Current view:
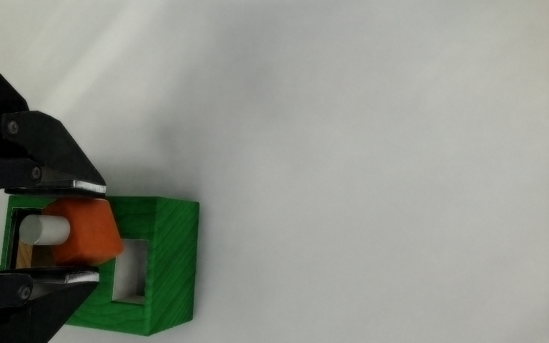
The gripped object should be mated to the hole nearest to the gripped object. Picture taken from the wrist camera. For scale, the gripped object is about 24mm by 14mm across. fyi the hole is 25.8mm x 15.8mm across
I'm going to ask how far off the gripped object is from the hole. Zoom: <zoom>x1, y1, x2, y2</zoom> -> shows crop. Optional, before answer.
<zoom>0, 93, 250, 343</zoom>
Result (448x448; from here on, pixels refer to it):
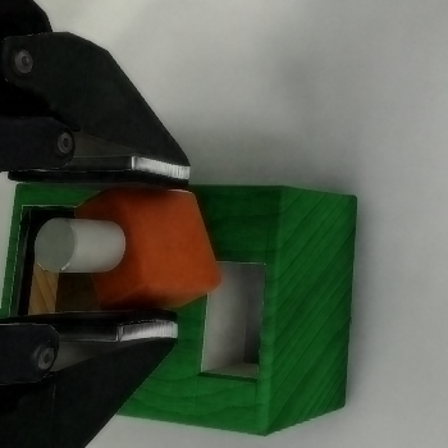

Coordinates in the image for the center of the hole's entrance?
[231, 318]

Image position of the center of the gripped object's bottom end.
[188, 248]

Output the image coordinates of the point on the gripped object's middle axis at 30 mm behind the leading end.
[81, 245]

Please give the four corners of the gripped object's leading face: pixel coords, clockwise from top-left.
[152, 214], [196, 190], [226, 283], [180, 307]

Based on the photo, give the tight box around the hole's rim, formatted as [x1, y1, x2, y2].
[197, 259, 265, 380]

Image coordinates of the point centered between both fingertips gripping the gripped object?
[125, 248]

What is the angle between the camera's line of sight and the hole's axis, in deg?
39 degrees

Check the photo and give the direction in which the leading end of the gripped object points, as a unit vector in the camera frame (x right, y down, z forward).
[0.30, 0.15, 0.94]

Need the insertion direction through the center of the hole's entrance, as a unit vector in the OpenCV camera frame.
[0.34, 0.14, 0.93]

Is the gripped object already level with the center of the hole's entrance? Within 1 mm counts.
no

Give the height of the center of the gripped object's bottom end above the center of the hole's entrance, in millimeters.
9 mm

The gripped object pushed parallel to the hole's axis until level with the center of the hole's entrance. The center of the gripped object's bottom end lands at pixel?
[217, 248]

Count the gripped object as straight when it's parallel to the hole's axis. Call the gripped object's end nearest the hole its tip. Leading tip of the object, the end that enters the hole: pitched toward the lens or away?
Away

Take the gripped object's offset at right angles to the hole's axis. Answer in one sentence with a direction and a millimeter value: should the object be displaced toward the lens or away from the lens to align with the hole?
It should be displaced 4 mm toward the lens.

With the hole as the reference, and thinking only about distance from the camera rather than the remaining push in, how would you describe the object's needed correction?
Closer to the camera

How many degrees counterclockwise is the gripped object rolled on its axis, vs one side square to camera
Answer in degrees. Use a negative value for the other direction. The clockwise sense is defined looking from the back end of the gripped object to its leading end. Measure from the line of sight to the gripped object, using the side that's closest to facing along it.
26

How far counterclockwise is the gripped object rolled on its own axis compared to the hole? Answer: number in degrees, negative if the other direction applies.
27

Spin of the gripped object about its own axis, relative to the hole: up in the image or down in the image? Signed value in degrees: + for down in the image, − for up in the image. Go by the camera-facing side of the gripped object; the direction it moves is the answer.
-27

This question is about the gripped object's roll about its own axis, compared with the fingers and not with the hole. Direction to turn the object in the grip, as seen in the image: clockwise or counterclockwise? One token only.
clockwise

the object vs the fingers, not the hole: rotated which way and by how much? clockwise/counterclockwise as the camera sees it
counterclockwise, 25°
